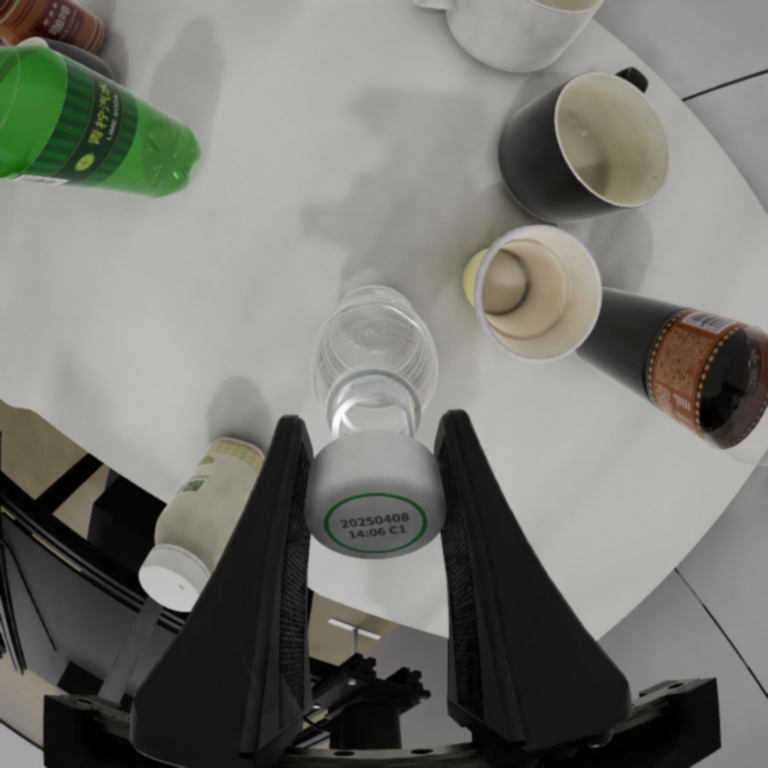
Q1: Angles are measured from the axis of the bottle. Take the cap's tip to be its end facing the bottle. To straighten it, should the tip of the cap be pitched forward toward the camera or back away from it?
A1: The tip should be pitched back away from the camera.
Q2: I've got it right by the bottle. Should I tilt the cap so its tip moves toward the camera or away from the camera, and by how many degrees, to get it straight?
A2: Tip away from the camera, 14°
